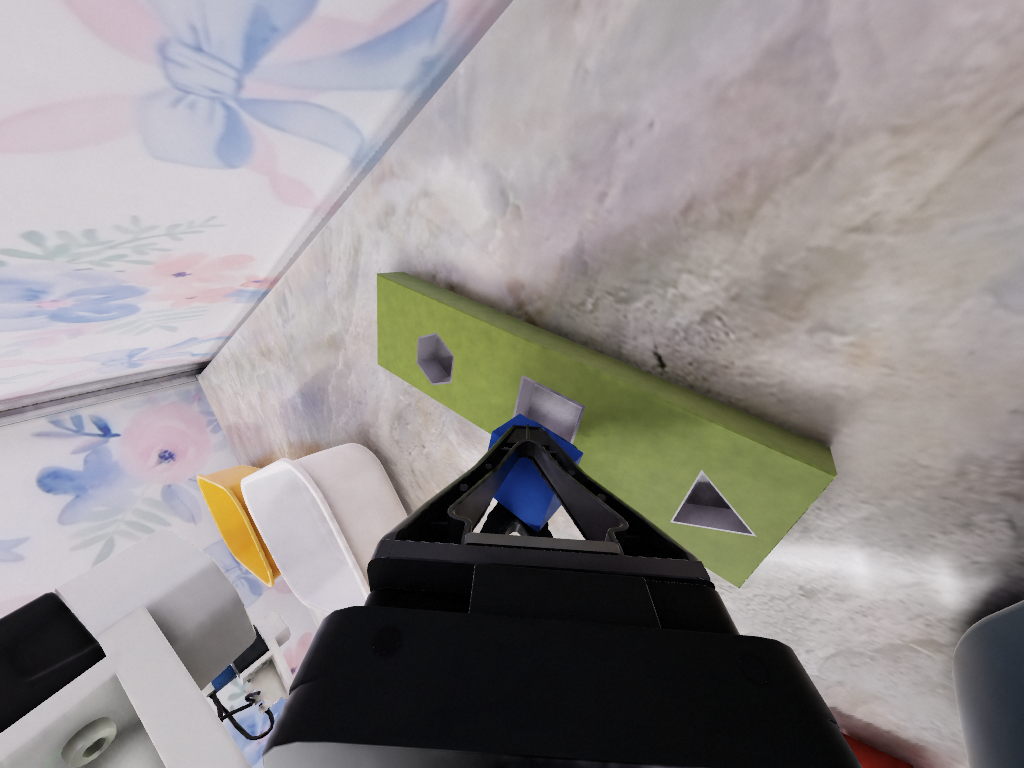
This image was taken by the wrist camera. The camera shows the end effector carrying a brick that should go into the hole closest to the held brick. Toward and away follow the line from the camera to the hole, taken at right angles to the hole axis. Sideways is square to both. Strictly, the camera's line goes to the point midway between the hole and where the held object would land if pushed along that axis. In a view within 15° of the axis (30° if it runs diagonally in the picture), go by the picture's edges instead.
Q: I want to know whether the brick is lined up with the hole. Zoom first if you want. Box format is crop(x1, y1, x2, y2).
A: crop(450, 290, 690, 530)
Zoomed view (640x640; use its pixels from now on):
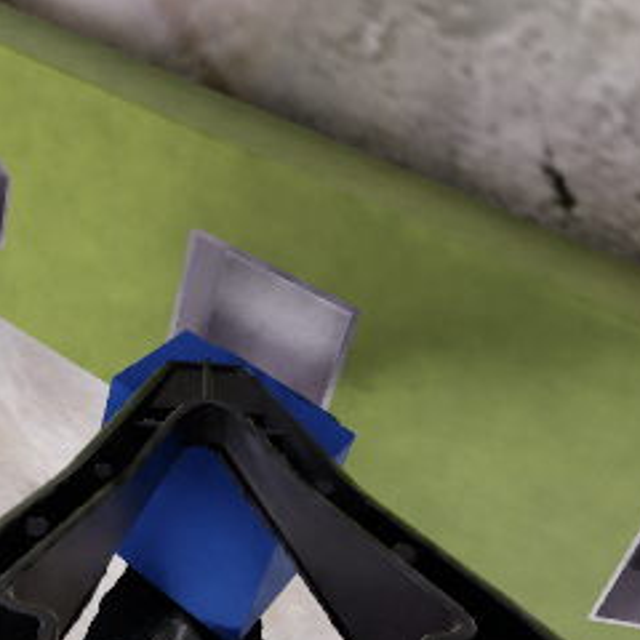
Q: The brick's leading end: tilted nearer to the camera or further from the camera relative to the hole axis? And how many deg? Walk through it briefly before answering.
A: Leading end at [256, 439]
20 mm back along its center line: [188, 500]
If it were straight, that would be at [190, 500]
The difference has a component of 1.6 px further from the camera
At about 4.45 px/mm, that's 1.6 / 4.45 = 0.4 mm
Its rear end leans asin(0.4 / 20) = 1° that way, so its leading end points nearer to the camera
So: nearer, 1°
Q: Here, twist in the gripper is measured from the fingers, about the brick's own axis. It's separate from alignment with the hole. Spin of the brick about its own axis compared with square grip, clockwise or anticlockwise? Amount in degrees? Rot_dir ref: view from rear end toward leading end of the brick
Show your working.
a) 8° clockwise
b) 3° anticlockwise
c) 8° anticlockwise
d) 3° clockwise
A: Across its leading end, its midline runs from [193, 397] to [324, 484]
Square in the fingers, that would run from [191, 406] to [326, 476]
So it's rolled about 8° clockwise
So: a
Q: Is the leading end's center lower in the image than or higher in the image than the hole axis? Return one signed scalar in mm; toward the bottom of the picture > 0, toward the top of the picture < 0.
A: +13.2
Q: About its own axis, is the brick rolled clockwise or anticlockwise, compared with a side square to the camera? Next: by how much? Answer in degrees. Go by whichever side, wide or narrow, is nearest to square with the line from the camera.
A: anticlockwise, 21°
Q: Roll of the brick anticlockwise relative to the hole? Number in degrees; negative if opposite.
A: -3
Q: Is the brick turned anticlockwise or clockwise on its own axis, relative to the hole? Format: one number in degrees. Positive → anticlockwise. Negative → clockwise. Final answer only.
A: -3
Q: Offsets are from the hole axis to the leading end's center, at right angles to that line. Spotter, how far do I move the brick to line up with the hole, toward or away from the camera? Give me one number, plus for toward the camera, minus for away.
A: -2.7 mm
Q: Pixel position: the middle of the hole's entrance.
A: [250, 346]
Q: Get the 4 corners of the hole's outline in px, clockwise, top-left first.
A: [196, 234], [352, 312], [303, 456], [164, 374]
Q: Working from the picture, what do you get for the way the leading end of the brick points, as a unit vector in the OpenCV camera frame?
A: [0.59, -0.31, 0.75]
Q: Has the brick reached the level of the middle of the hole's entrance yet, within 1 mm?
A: no
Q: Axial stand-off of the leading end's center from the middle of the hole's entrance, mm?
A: 17.9 mm
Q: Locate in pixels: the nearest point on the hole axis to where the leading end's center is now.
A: [197, 386]
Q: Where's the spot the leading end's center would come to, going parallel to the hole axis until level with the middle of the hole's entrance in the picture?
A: [305, 394]
